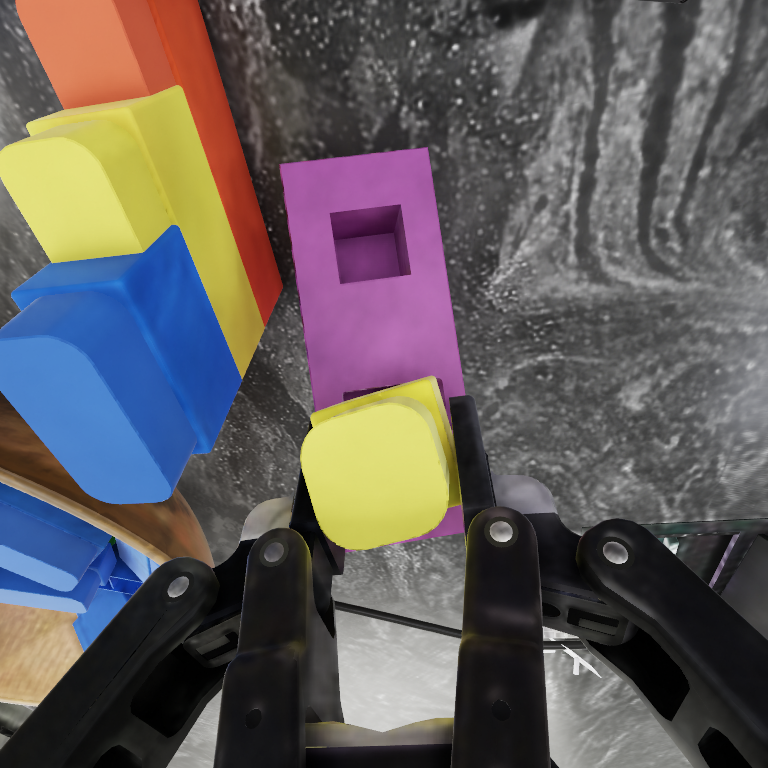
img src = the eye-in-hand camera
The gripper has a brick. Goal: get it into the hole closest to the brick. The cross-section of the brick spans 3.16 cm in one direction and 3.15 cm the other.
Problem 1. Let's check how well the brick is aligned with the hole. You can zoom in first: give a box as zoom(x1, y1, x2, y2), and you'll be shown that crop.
zoom(290, 310, 560, 580)
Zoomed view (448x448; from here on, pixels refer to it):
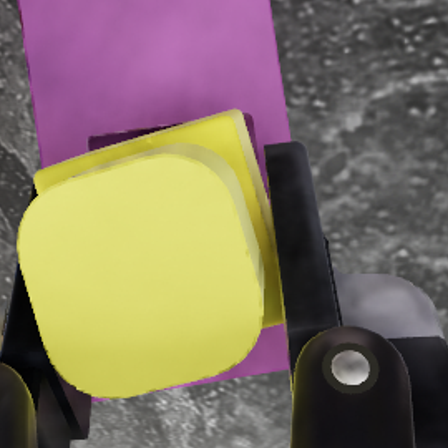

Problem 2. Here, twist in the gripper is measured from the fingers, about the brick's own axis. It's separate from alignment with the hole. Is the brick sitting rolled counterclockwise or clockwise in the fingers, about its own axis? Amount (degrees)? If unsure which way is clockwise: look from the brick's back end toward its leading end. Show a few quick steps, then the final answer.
Across its leading end, its midline runs from (161, 130) to (208, 286)
Square in the fingers, that would run from (174, 127) to (195, 288)
So it's rolled about 9° counterclockwise
Answer: counterclockwise, 9 degrees

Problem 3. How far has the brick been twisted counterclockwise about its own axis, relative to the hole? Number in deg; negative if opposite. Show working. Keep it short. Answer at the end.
Across its leading end, its midline runs from (161, 130) to (208, 286)
Matched to the hole, that would run from (173, 127) to (197, 288)
So it's rolled about 8° counterclockwise
Answer: 8

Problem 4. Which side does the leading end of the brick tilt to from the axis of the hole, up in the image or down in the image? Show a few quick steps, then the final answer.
Leading end at (185, 208)
50 mm back along its center line: (147, 264)
If it were straight, that would be at (223, 237)
The difference has a component of 27.0 px down in the image
At about 7.6 px/mm, that's 27.0 / 7.6 = 3.6 mm
Its back end leans asin(3.6 / 50) = 4° that way, so its leading end points up in the image
Answer: up

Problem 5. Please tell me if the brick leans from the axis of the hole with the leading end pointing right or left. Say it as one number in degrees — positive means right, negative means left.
12

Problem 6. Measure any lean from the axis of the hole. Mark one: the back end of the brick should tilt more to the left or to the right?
right

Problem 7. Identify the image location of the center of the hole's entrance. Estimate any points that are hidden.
(181, 208)

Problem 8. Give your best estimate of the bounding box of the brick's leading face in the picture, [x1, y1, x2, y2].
[85, 106, 287, 306]

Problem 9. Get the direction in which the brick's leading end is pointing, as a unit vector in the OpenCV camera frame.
[0.14, -0.04, 0.99]

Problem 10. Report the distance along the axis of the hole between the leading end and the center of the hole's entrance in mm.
Can't tell exactly from nearly end-on: roughly 0 to 10 mm. A look from the side would settle it.

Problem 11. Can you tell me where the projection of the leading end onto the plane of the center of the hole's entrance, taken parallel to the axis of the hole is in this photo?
(181, 205)
